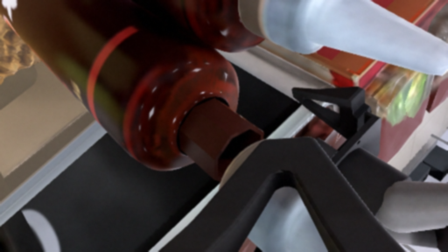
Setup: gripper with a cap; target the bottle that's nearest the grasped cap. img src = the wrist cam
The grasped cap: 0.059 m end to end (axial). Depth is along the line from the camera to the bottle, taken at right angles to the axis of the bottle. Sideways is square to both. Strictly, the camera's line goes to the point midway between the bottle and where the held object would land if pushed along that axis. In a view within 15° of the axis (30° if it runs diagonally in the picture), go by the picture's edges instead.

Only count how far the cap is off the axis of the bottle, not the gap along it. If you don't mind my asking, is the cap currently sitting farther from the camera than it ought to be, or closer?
closer

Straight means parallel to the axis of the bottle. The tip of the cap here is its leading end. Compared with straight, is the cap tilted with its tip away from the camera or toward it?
It's tilted with its tip away from the camera.

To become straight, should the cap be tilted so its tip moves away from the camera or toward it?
It should be tilted so its tip moves toward the camera.

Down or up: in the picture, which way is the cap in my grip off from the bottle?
down
